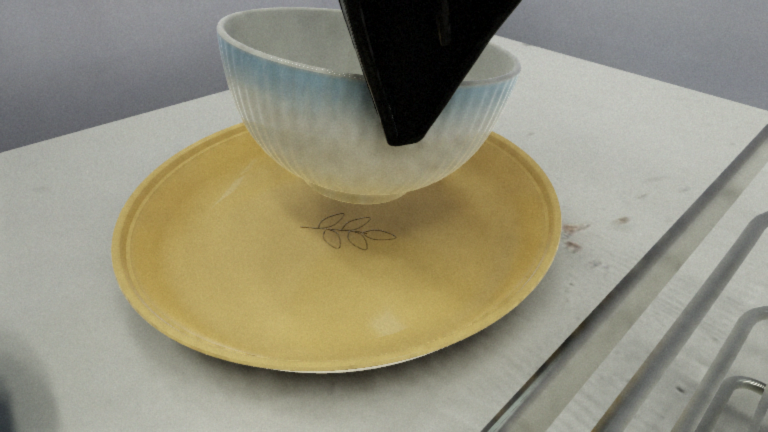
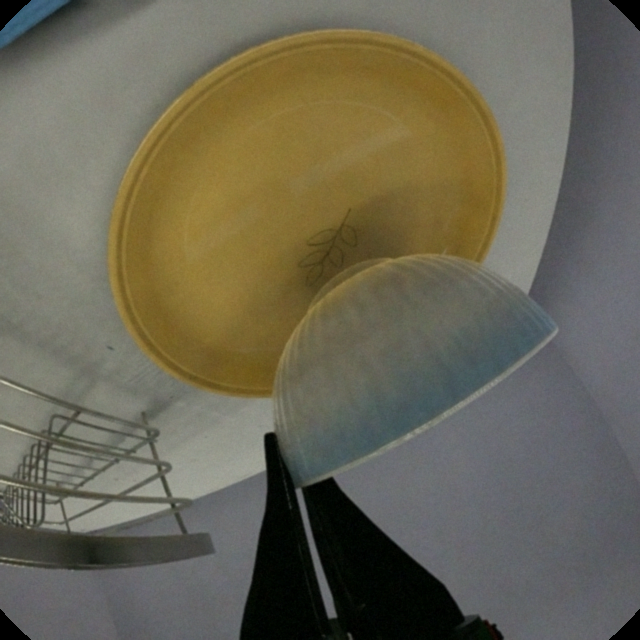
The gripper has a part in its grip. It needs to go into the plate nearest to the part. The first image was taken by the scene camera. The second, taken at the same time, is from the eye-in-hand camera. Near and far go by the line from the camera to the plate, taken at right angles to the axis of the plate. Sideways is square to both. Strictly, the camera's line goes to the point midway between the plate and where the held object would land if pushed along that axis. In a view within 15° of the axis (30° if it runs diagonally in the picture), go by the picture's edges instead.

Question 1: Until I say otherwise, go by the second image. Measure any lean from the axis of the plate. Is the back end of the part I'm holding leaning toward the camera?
No.
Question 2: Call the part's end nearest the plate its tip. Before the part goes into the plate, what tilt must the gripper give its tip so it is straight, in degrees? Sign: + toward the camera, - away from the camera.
-10°
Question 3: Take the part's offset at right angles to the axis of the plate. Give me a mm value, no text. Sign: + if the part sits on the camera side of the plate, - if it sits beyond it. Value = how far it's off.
-8
